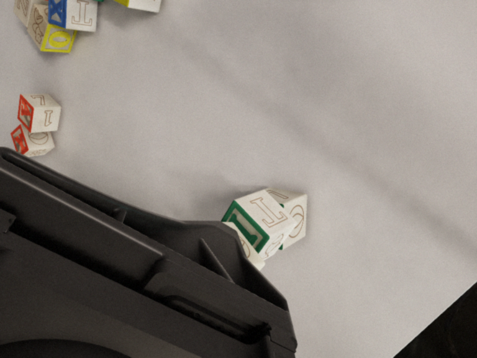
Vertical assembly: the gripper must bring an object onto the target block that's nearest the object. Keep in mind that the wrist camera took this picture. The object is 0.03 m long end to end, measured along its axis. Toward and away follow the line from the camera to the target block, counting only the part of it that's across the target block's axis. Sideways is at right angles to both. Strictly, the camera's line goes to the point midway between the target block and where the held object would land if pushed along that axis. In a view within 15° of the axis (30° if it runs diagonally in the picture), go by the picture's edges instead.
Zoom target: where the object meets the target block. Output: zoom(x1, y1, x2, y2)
zoom(180, 140, 370, 330)
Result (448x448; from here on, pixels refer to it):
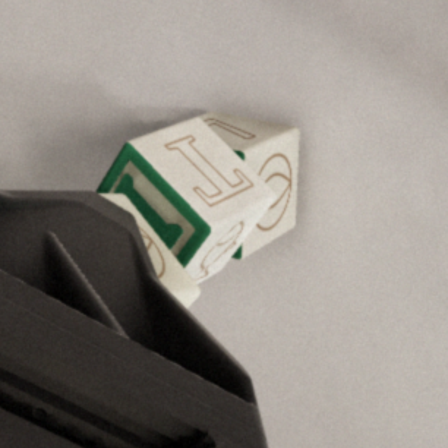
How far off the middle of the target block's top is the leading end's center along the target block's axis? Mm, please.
12.9 mm
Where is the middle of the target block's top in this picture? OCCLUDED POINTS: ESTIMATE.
(139, 227)
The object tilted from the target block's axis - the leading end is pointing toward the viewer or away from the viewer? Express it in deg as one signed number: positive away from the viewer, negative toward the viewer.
+12
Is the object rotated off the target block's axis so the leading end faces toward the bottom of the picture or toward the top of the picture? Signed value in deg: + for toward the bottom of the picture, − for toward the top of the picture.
+13
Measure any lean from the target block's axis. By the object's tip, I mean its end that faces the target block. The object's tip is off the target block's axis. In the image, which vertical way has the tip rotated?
Down
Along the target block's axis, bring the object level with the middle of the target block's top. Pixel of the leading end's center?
(158, 266)
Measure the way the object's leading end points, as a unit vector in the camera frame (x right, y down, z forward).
[0.56, 0.10, 0.82]
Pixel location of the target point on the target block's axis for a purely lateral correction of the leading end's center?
(104, 244)
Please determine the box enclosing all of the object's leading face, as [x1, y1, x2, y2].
[50, 191, 205, 382]
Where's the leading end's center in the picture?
(123, 285)
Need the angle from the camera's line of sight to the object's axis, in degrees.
35 degrees
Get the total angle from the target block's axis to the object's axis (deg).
17 degrees
